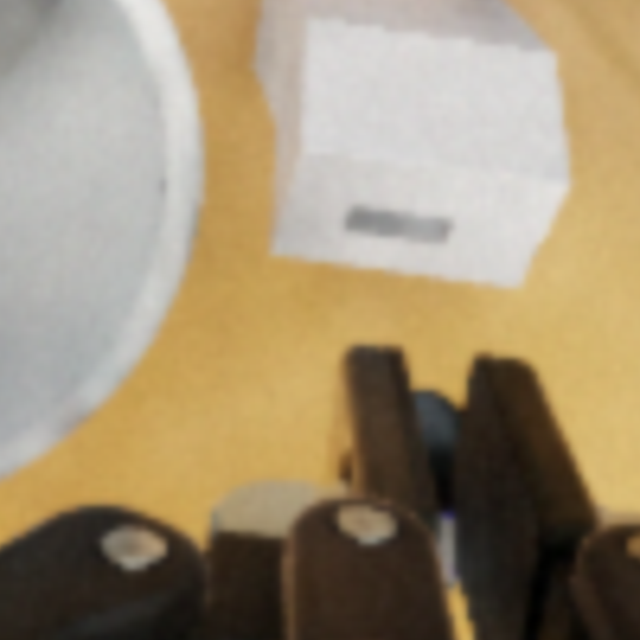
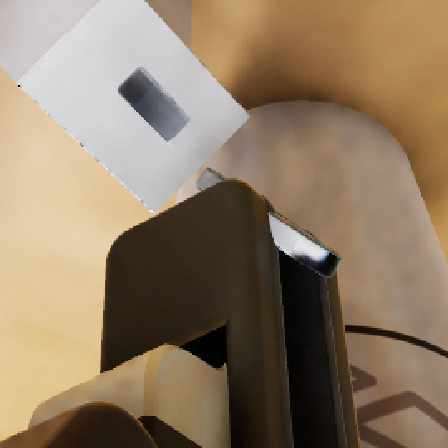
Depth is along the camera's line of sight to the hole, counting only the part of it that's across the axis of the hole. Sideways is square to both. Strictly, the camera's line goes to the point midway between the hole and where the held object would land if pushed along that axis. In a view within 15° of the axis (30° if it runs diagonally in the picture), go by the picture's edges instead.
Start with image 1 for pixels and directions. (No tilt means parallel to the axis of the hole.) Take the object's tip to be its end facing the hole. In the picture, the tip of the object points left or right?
right
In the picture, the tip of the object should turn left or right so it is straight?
left
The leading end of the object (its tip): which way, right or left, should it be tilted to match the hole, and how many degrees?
Left, 4°
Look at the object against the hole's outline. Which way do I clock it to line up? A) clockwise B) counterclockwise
A
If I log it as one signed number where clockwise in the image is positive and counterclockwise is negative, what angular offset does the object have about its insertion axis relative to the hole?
-11°
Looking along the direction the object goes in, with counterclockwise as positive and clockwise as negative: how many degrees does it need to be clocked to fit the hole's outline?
-11°
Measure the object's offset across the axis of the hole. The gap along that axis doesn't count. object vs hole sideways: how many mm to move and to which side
2.1 mm, left
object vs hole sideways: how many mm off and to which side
2.1 mm, right
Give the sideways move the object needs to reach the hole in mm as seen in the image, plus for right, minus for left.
-2.1 mm
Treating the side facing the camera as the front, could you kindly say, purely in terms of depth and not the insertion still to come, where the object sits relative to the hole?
In front of it
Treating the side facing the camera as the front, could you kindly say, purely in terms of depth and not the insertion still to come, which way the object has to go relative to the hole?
Toward the back
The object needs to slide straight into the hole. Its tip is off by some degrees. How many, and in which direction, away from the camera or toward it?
4 degrees, toward the camera.
